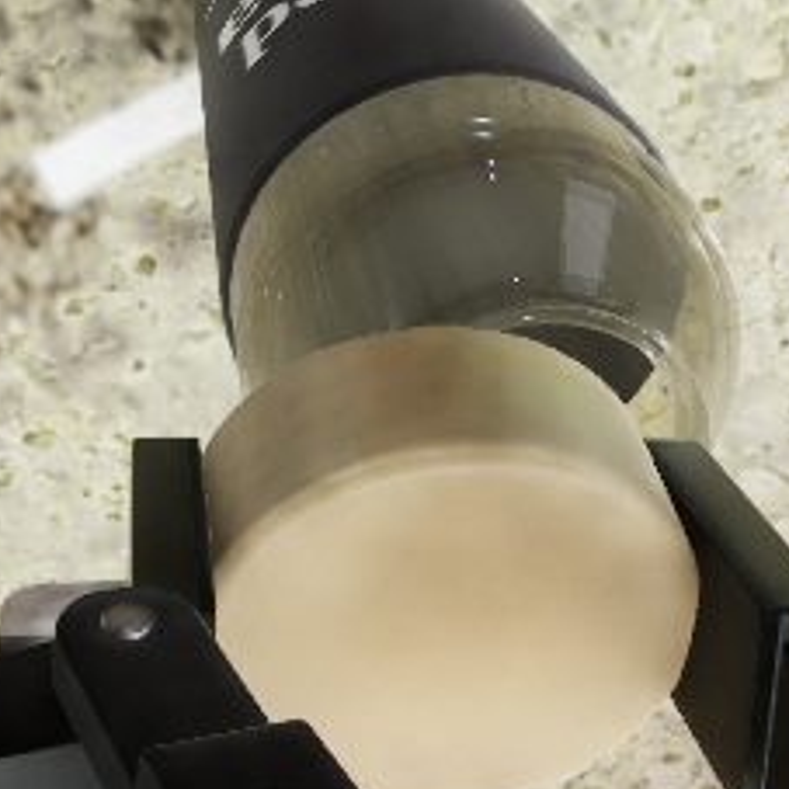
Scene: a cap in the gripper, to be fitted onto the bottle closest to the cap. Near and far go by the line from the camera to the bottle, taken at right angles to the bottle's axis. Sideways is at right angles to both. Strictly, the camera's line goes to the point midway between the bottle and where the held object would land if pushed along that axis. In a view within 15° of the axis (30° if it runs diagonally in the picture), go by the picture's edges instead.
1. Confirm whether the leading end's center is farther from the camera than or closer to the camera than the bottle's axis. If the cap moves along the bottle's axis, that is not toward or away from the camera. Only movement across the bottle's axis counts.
closer
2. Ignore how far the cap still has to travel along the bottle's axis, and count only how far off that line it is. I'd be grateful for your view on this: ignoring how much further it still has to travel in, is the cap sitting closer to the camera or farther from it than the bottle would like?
closer
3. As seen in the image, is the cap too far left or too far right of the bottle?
Too far left
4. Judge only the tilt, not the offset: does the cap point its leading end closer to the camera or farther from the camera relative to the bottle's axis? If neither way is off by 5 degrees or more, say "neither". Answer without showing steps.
closer
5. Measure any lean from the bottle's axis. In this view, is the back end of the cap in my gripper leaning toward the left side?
Yes
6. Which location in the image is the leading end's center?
(414, 503)
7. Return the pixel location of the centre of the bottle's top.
(535, 465)
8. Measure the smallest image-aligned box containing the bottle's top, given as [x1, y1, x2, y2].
[362, 308, 712, 609]
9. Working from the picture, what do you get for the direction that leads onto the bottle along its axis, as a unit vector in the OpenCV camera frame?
[-0.01, -0.37, 0.93]
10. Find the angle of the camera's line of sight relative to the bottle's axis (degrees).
34
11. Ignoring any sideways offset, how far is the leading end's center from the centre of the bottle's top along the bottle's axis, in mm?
12.4 mm
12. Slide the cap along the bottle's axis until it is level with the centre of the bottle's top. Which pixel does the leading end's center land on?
(397, 445)
